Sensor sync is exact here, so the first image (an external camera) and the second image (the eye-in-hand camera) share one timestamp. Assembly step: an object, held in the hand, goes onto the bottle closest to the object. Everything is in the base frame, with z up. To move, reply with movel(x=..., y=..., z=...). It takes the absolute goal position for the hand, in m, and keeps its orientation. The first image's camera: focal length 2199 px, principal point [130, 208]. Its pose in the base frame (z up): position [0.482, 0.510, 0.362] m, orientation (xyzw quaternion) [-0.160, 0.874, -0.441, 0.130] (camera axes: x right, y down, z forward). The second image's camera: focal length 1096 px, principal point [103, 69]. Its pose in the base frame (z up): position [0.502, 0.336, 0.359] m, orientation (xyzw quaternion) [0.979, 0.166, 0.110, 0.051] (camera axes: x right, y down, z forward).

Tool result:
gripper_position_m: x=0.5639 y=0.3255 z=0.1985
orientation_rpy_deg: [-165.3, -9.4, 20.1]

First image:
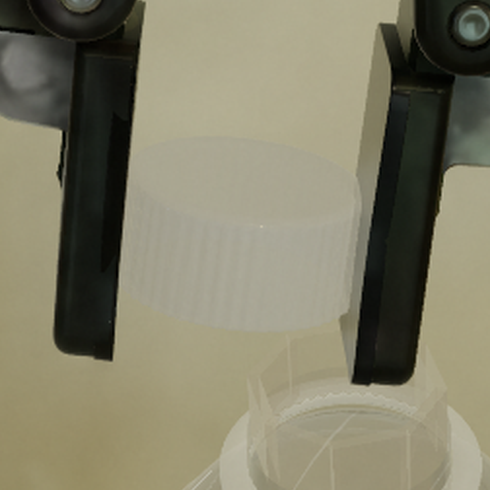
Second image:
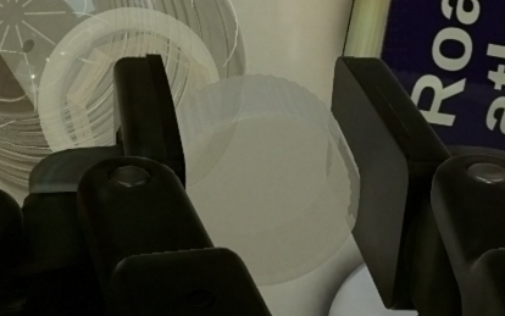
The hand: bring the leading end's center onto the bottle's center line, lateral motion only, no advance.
movel(x=0.5498, y=0.3265, z=0.1985)
